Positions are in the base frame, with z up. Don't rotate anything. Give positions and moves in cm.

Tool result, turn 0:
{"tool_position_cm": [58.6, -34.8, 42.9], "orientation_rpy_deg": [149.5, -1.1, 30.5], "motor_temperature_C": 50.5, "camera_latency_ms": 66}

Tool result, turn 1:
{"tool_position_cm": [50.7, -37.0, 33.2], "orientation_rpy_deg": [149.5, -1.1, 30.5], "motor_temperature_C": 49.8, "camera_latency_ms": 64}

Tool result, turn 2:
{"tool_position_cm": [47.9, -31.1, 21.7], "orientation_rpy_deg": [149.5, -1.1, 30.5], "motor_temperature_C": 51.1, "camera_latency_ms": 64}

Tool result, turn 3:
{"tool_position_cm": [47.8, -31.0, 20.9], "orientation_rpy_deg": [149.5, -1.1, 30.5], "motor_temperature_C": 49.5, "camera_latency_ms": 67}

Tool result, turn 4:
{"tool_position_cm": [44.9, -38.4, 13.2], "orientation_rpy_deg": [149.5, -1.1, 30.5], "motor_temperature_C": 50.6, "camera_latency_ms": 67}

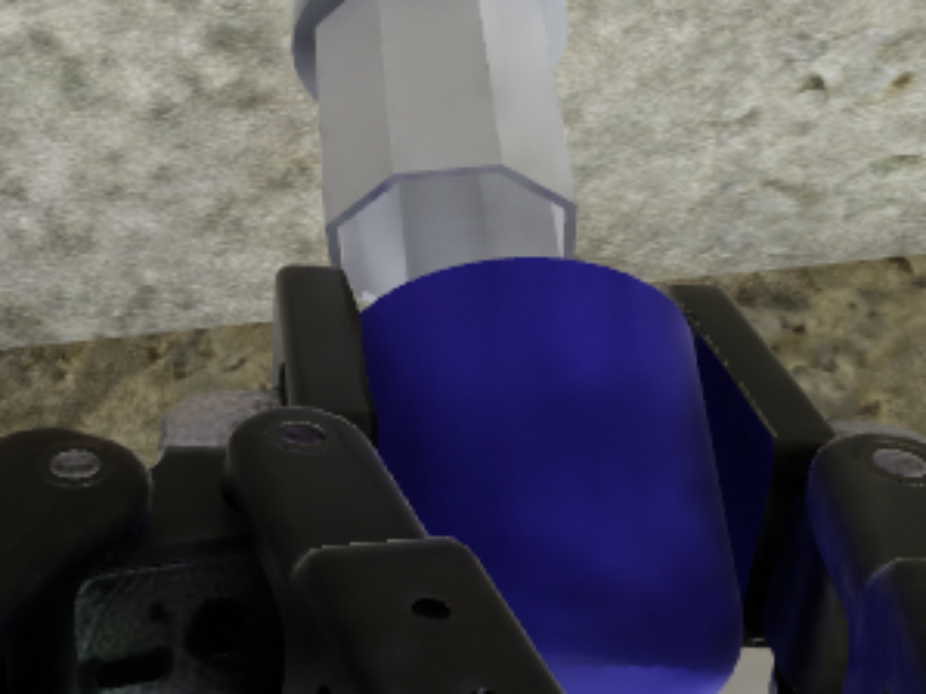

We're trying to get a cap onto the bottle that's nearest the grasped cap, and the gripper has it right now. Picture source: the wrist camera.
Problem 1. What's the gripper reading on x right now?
44.9 cm
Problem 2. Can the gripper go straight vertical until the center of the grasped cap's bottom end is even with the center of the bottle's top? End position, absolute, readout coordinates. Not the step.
[44.9, -38.4, 11.1]
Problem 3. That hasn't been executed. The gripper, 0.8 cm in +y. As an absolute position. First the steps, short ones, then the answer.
Now at [44.9, -38.4, 13.2]
Move by [0.0, 0.8, 0.0]
x: 44.9 + 0.0 = 44.9
y: -38.4 + 0.8 = -37.6
z: 13.2 + 0.0 = 13.2
Answer: [44.9, -37.6, 13.2]
